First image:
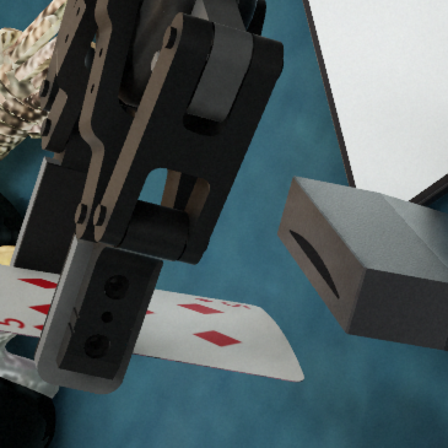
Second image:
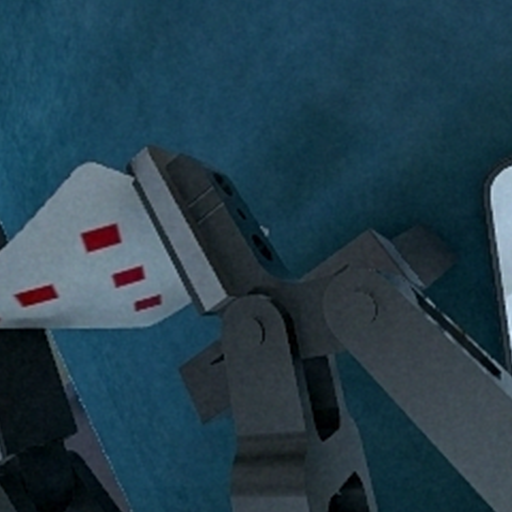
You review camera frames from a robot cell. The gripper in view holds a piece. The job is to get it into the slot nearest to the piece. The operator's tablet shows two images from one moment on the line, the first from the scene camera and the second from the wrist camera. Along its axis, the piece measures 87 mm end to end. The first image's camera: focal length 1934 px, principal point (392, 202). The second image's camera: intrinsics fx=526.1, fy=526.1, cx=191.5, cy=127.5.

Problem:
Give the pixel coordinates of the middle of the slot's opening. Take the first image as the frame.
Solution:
(314, 257)
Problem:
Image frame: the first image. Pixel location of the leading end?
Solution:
(282, 338)
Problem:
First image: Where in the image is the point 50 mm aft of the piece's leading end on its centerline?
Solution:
(105, 309)
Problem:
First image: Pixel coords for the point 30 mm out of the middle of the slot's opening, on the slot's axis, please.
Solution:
(211, 238)
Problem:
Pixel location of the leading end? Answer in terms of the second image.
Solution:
(209, 284)
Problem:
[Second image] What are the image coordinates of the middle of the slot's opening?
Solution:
(280, 320)
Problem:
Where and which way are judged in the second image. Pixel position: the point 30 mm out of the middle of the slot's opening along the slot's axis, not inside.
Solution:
(237, 318)
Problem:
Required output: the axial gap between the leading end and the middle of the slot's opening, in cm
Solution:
0.69 cm
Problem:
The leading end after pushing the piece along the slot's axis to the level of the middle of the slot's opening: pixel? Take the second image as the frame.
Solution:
(219, 285)
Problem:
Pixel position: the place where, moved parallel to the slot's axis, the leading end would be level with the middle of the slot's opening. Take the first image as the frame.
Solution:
(306, 342)
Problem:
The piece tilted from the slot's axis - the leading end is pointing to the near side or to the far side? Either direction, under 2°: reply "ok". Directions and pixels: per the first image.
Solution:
ok
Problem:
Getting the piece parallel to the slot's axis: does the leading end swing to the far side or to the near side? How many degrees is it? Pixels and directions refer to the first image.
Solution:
near side, 1°
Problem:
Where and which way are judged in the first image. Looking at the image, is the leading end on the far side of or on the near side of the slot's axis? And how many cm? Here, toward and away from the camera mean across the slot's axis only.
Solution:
near side, 0.55 cm
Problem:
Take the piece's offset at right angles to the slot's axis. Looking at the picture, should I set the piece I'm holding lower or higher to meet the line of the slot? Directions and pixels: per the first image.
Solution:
higher
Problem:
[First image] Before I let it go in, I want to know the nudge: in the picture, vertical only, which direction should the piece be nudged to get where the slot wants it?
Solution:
Up
